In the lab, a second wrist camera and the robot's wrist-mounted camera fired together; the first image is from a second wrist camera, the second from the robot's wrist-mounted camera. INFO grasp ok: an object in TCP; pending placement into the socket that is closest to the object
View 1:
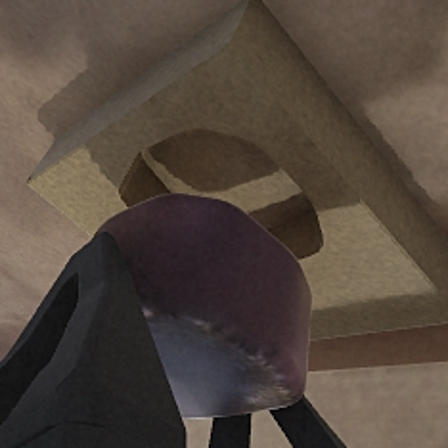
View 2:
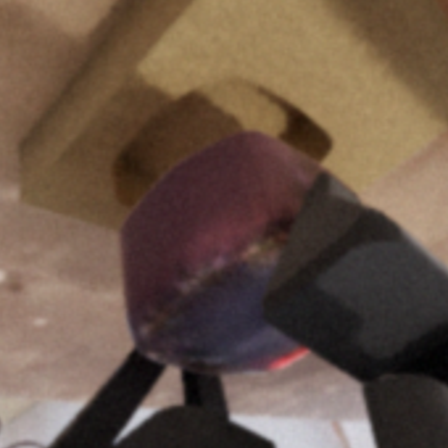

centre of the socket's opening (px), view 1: x=215, y=216
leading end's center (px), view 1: x=195, y=268
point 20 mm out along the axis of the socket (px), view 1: x=196, y=262
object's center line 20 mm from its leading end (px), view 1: x=182, y=325
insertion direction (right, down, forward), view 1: [0.34, -0.75, 0.56]
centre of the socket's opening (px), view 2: x=226, y=166
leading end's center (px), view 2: x=241, y=220
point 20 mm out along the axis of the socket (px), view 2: x=241, y=213
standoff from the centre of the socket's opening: 23 mm
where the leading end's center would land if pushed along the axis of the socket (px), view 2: x=224, y=166
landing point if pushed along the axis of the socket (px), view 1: x=216, y=215
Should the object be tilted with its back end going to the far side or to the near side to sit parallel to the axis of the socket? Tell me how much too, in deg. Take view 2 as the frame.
7° to the far side
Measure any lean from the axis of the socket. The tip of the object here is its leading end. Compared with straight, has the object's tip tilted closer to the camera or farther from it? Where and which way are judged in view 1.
Farther from the camera.
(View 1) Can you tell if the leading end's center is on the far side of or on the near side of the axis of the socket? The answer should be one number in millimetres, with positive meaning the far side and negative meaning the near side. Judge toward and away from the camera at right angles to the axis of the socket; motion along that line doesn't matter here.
-1
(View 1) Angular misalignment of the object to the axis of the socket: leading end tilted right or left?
left
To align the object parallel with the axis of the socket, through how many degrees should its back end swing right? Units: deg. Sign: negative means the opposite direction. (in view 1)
-7
